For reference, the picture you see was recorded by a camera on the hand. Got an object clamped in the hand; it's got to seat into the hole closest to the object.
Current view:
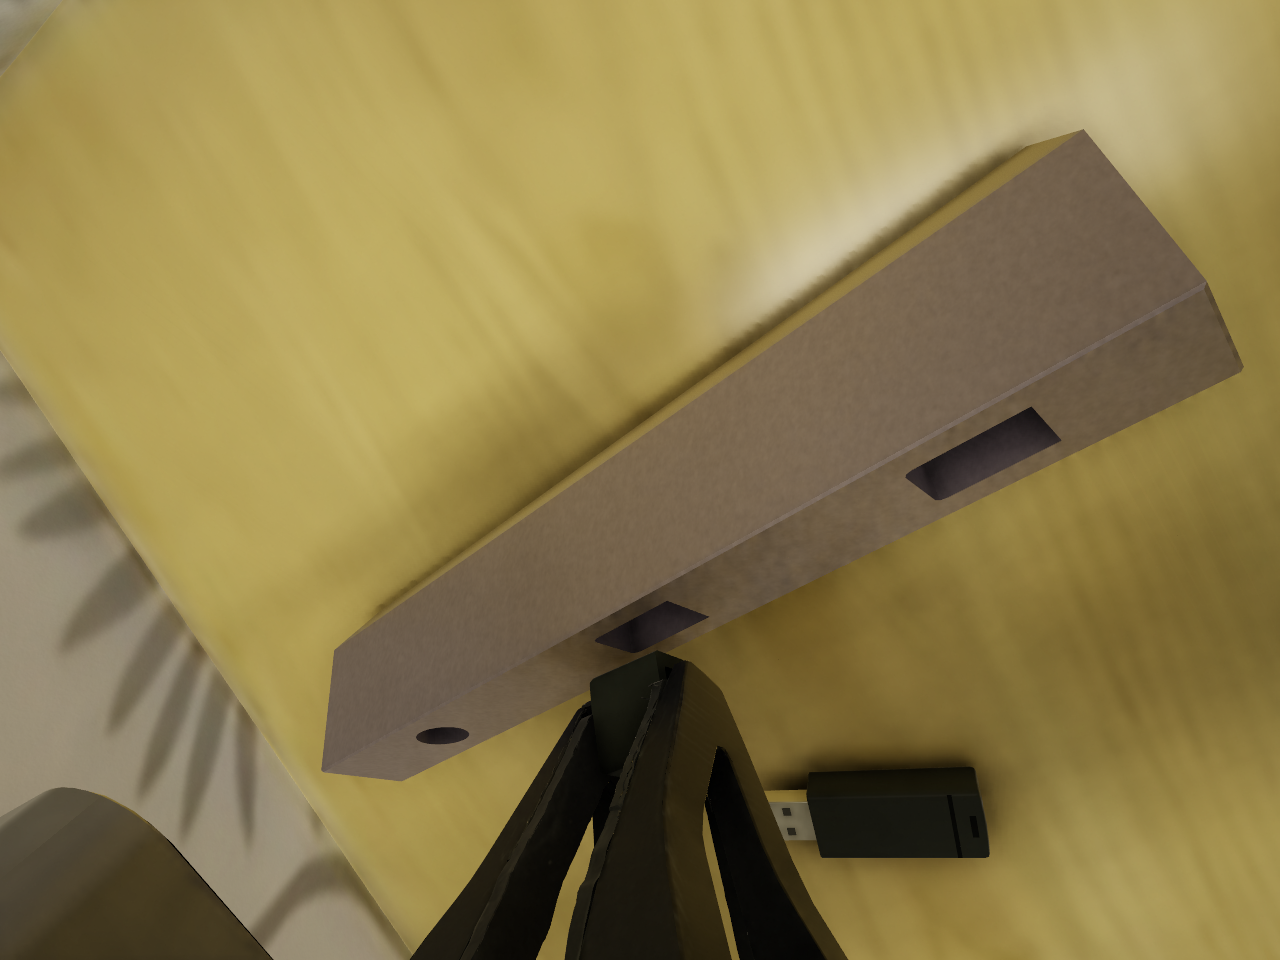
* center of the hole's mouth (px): (650, 628)
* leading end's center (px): (635, 669)
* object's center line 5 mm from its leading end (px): (639, 696)
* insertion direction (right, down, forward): [-0.12, -0.81, 0.57]
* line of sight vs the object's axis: 69°
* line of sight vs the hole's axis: 66°
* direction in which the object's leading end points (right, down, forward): [-0.15, -0.81, 0.56]
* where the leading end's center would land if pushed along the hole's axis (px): (633, 653)
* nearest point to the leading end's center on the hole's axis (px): (652, 646)
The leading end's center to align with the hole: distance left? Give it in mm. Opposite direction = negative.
-4
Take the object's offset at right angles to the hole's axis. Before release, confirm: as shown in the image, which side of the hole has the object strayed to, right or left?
Left
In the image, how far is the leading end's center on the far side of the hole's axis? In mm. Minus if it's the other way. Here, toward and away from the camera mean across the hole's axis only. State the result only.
10
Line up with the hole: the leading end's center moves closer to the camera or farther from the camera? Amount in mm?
10 mm closer
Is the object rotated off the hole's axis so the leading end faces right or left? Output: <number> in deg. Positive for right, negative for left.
-1
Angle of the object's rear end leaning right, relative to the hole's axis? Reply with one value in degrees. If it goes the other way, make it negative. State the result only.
1
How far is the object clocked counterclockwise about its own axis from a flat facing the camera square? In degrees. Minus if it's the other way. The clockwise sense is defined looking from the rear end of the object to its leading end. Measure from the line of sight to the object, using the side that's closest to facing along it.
35
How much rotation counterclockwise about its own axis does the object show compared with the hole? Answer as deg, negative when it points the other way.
-5
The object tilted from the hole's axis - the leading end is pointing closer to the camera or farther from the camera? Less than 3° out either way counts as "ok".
ok
